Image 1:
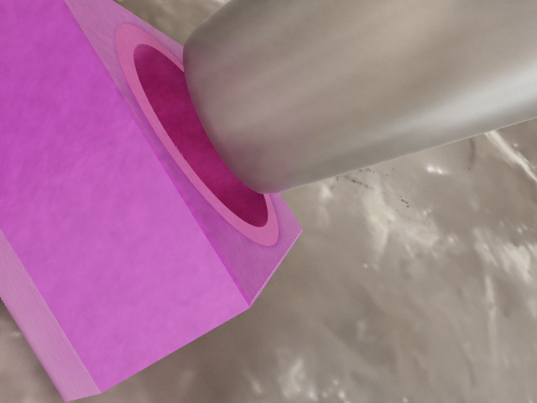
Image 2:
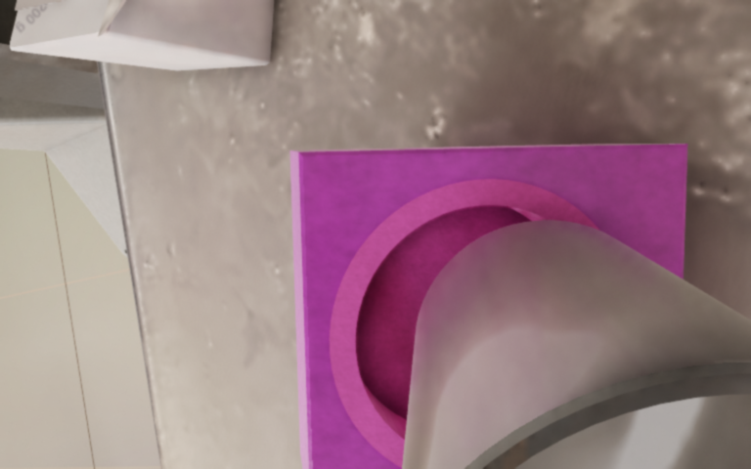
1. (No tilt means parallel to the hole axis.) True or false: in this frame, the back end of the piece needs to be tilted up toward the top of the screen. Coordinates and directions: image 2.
True
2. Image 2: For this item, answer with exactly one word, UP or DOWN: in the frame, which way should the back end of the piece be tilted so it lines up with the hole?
UP
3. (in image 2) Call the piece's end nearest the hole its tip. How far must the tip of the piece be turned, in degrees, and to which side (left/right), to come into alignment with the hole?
9 degrees, left
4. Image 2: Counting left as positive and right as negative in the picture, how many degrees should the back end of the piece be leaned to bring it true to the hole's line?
-9°
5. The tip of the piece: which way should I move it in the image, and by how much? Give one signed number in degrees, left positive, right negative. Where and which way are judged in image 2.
9°
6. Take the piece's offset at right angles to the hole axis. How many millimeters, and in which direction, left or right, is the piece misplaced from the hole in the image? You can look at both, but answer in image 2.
9.7 mm, right
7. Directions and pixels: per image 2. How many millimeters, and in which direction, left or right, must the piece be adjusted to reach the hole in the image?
9.7 mm, left
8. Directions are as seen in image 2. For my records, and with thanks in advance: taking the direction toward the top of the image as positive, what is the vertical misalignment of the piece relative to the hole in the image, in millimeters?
+3.2 mm
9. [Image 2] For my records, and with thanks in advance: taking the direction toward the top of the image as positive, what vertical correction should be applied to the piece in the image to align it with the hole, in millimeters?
-3.2 mm
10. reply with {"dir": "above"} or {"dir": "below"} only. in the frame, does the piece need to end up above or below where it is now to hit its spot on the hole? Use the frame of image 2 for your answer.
{"dir": "below"}
